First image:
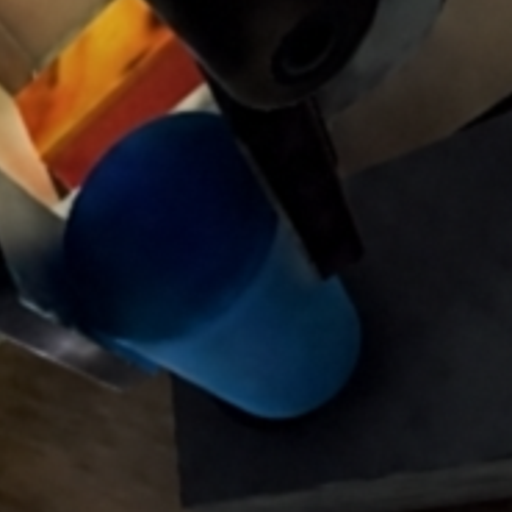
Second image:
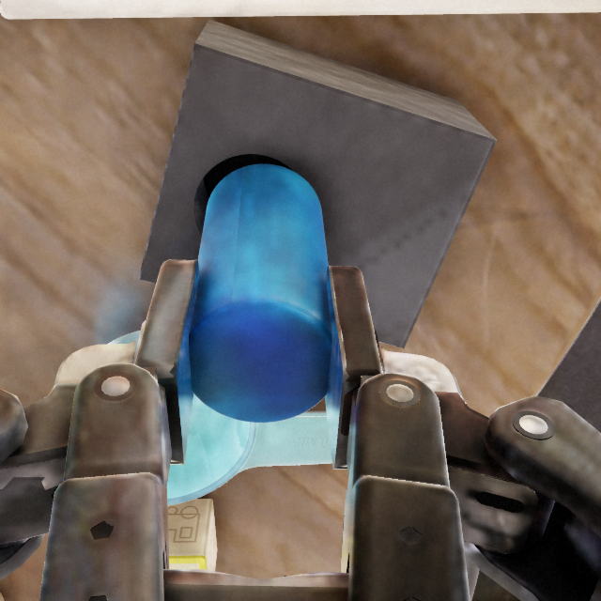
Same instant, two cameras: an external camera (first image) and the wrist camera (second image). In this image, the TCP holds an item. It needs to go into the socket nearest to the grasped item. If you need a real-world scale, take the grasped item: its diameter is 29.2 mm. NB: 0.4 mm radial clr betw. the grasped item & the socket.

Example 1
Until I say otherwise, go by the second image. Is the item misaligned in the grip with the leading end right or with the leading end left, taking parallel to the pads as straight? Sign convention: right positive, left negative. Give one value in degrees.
0
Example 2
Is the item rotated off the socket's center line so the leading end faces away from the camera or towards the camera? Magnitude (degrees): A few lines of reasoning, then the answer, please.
If it were straight, the item would be seen about 21° from end-on
It's seen about 27° from end-on
Its rear end leans 27 - 21 = 6° away from the camera, so its leading end points towards the camera
=> towards, 6 degrees
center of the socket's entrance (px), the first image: (274,359)
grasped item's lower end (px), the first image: (283,346)
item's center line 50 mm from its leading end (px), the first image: (189,255)
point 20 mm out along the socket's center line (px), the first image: (240,324)
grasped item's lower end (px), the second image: (264,216)
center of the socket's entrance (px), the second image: (252,210)
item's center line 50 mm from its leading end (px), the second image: (261,335)
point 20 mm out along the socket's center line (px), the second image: (250,241)
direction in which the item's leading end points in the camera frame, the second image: [-0.03, -0.56, 0.83]
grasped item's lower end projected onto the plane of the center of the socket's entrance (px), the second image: (264,211)
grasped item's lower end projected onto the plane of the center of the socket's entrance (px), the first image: (288,352)
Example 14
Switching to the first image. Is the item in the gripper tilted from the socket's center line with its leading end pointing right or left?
left
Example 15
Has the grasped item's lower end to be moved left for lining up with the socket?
yes
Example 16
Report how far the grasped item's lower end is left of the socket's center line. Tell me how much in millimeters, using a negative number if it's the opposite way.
-3.0
